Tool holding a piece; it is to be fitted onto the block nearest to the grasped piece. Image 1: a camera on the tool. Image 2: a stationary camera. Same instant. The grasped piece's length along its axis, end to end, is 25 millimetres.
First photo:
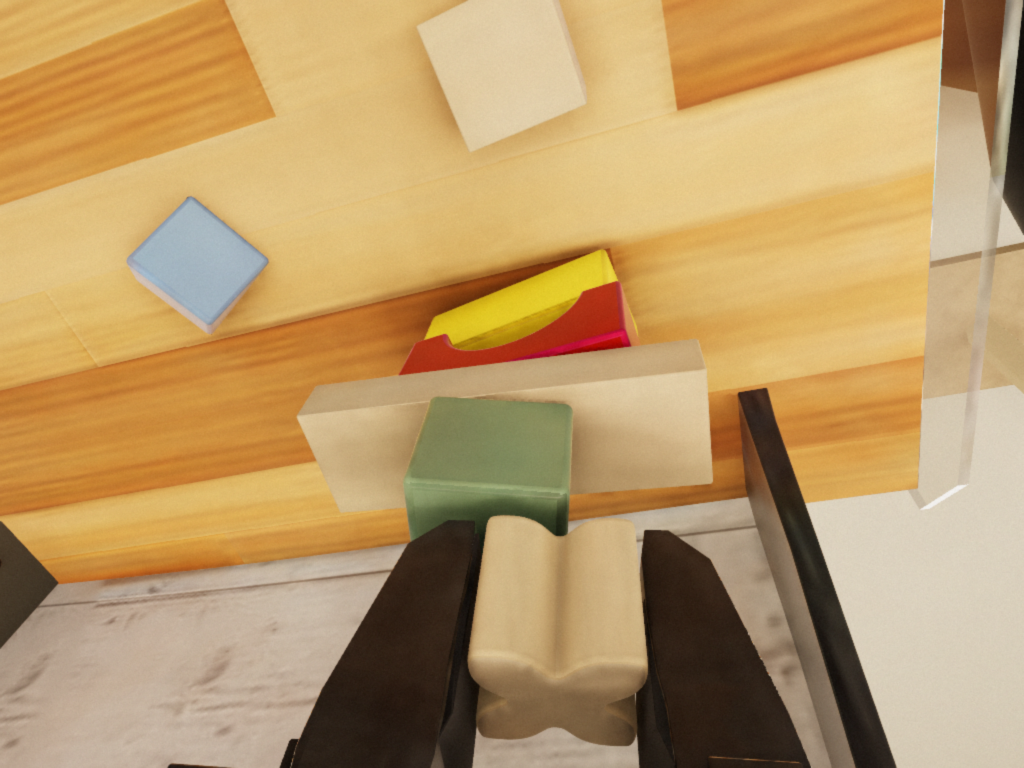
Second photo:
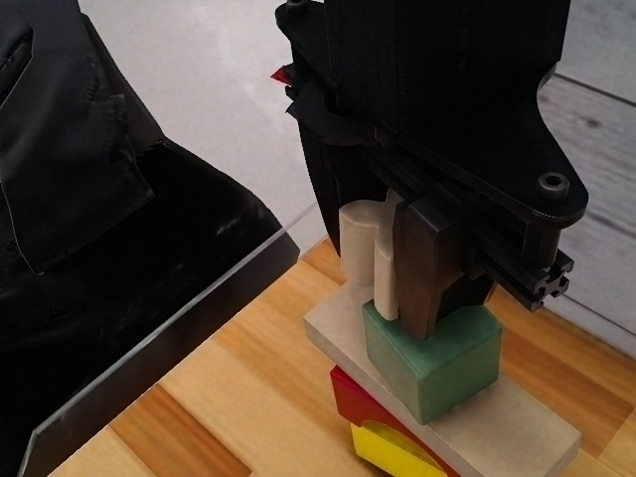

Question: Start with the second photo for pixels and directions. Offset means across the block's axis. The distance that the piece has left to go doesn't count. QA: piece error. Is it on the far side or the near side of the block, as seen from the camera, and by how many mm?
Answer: Far side, 10.0 mm

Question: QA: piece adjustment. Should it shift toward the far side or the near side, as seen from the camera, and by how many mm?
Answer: Near side, 10.0 mm

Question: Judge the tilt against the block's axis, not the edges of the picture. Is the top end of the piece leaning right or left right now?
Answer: Right

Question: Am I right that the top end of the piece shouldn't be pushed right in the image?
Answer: Yes

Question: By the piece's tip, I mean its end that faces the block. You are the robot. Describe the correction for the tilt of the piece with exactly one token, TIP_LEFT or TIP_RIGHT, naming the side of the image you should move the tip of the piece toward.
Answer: TIP_RIGHT

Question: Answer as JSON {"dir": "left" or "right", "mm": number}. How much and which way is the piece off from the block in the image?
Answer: {"dir": "left", "mm": 8.9}

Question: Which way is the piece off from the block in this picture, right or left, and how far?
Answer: Left, 8.9 mm

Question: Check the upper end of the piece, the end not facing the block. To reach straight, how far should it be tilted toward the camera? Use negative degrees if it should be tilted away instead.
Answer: 3.7°

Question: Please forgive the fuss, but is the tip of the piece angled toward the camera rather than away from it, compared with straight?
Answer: Yes
